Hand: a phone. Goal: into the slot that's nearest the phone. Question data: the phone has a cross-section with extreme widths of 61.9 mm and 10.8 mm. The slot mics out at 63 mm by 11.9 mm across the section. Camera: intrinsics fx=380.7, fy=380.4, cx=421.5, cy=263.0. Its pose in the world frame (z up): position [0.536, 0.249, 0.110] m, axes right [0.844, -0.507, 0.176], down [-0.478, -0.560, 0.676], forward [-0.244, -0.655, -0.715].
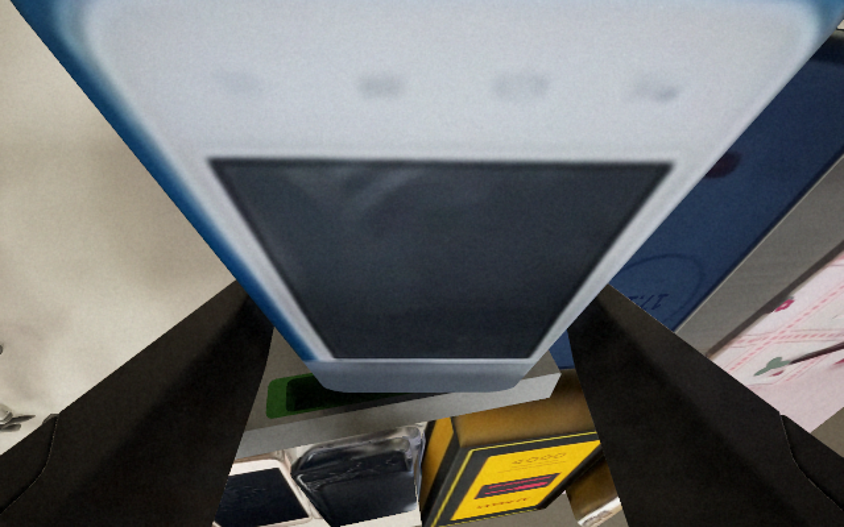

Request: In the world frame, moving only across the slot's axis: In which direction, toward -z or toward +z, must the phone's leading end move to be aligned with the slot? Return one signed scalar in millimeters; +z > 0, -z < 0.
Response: -2.7
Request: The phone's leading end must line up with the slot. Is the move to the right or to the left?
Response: left
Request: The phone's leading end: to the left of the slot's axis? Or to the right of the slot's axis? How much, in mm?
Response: right, 13.0 mm
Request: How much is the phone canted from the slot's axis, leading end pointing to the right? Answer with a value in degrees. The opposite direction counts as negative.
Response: 1
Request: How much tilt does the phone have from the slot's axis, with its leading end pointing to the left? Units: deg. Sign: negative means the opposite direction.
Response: -1
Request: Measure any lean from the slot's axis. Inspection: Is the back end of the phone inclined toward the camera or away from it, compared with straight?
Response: The back end is inclined 15° toward the camera.
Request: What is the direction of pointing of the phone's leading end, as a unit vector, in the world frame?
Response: [-0.47, -0.84, -0.26]
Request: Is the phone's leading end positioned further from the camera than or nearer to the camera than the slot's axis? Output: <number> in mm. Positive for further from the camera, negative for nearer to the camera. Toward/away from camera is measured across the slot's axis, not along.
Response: -1.5
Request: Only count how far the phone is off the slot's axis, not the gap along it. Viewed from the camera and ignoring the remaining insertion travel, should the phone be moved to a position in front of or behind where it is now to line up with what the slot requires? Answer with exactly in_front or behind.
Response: behind
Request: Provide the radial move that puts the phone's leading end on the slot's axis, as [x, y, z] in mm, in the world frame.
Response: [-10.9, 6.8, -2.7]
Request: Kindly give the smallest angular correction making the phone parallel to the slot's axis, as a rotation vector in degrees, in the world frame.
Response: [-13, 8, -3]
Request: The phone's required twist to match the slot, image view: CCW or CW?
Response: CCW
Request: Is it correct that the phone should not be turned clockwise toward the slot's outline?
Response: Yes
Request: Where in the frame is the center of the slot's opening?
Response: (381, 379)
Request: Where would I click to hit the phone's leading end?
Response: (419, 377)
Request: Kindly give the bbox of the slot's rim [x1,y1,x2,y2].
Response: [285, 350, 474, 413]
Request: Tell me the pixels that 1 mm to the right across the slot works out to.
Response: 2.9
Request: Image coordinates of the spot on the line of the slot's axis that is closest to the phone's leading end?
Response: (380, 376)
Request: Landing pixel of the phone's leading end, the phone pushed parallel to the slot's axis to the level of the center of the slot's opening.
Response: (419, 380)
